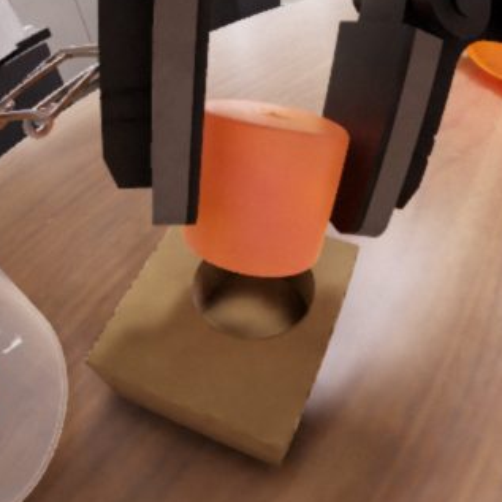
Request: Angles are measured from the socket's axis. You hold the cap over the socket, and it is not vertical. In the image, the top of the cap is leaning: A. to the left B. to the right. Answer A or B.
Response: B

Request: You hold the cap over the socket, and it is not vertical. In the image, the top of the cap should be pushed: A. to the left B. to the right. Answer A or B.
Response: A

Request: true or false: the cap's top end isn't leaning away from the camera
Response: false
